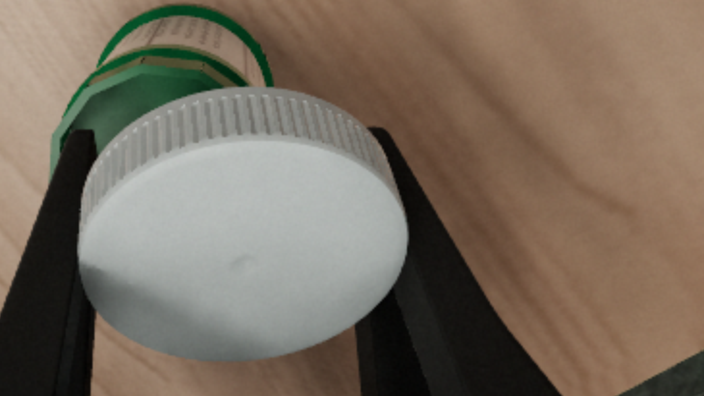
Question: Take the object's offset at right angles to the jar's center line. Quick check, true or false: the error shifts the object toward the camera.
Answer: True
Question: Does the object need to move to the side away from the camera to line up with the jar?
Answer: Yes
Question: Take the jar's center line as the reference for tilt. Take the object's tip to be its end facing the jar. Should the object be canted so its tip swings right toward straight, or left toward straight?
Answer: Right
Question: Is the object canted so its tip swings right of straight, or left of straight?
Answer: Left
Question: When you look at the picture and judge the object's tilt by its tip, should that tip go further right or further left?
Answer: The tip should go further right.
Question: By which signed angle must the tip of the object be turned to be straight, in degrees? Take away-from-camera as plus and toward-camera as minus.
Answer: +21°
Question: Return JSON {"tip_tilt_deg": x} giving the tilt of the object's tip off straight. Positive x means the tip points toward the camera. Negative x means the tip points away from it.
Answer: {"tip_tilt_deg": 21}
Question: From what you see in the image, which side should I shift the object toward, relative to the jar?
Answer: The left
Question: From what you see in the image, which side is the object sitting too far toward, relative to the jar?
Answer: The right
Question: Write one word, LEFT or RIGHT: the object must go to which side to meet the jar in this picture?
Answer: LEFT
